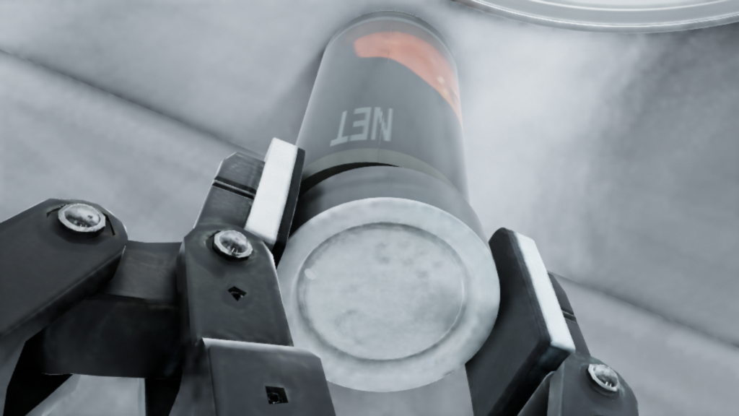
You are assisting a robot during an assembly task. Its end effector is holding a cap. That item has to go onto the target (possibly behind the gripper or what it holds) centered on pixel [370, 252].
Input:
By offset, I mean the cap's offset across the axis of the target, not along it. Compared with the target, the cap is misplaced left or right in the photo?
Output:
Right
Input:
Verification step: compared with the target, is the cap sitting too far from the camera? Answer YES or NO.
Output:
NO
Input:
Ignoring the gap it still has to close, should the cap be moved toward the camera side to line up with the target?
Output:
No
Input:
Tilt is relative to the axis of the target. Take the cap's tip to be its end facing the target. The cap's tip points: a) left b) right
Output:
a
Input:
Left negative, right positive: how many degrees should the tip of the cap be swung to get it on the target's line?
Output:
4.5°
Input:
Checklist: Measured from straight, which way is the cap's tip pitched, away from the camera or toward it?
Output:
The tip is pitched 5.0° away from the camera.
